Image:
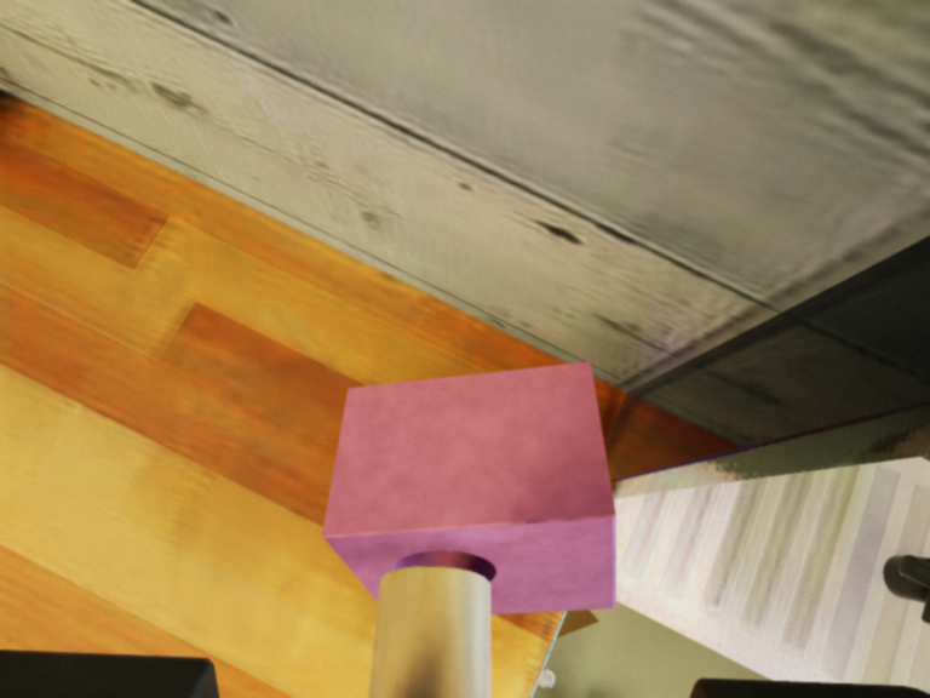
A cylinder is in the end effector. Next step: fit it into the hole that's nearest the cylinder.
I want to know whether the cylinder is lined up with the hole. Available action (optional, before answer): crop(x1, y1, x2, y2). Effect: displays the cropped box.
crop(260, 328, 630, 698)
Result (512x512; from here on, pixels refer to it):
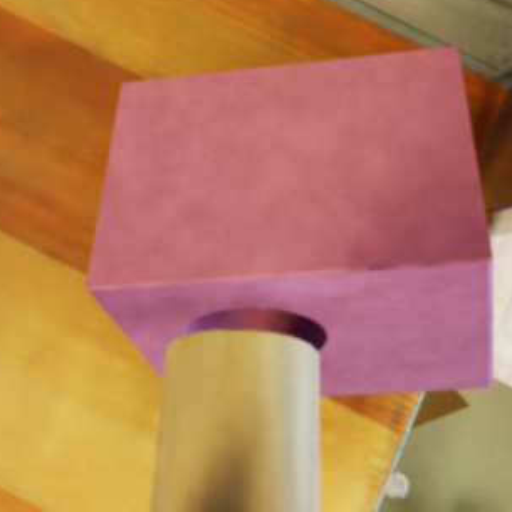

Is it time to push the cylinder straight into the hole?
Not yet. Swing the cylinder's rear end 5.2° towards the camera, pivoting on its leading end. Move the cylinder 2.5 mm right and 18.1 mm away from the camera. Then slide it straight in.
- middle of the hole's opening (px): (255, 337)
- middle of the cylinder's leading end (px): (242, 350)
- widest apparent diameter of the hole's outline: 142 px
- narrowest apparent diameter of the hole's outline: 55 px
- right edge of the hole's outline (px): (327, 339)
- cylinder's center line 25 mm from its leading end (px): (235, 501)
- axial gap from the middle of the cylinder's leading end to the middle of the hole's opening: 9.7 mm
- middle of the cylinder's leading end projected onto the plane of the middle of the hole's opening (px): (245, 301)
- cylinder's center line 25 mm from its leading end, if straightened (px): (236, 499)
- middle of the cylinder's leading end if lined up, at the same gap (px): (254, 384)
